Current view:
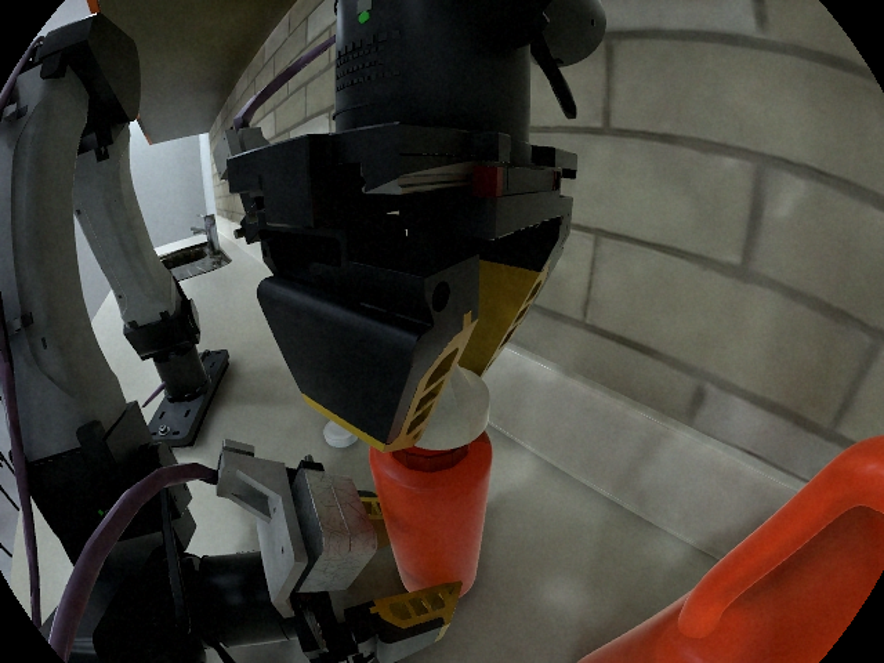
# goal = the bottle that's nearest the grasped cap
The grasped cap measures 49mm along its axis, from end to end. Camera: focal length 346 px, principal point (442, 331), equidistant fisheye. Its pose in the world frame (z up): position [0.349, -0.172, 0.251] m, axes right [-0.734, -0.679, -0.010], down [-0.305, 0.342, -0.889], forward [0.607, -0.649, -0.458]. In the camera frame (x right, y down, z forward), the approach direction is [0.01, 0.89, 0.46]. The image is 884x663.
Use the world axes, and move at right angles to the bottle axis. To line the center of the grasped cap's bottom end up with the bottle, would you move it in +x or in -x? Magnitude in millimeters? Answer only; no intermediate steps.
+x, 1 mm

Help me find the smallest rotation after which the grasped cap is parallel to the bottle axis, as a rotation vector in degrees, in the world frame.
[2, 1, 0]

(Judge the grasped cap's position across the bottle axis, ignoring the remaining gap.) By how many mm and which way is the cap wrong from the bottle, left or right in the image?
4 mm right

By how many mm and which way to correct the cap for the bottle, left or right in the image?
4 mm left

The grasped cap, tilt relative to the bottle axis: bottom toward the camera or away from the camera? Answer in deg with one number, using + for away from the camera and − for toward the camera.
2

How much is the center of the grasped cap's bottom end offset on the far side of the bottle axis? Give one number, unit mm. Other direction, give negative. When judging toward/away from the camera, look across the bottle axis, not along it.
3

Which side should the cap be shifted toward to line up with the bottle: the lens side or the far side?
the lens side

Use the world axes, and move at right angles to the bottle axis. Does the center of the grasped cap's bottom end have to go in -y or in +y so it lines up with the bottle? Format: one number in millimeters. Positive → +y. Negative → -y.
5

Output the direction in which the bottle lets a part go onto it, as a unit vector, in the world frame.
[0.00, 0.00, -1.00]

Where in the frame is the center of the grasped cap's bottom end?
(439, 415)

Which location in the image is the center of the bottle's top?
(429, 426)

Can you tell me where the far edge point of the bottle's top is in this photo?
(428, 400)

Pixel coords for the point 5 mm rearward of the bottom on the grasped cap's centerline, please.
(439, 406)

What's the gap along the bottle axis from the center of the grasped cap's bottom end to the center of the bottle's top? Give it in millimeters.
3 mm

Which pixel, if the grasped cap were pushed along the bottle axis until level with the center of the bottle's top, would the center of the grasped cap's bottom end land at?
(439, 421)

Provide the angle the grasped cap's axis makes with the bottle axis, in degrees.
2°
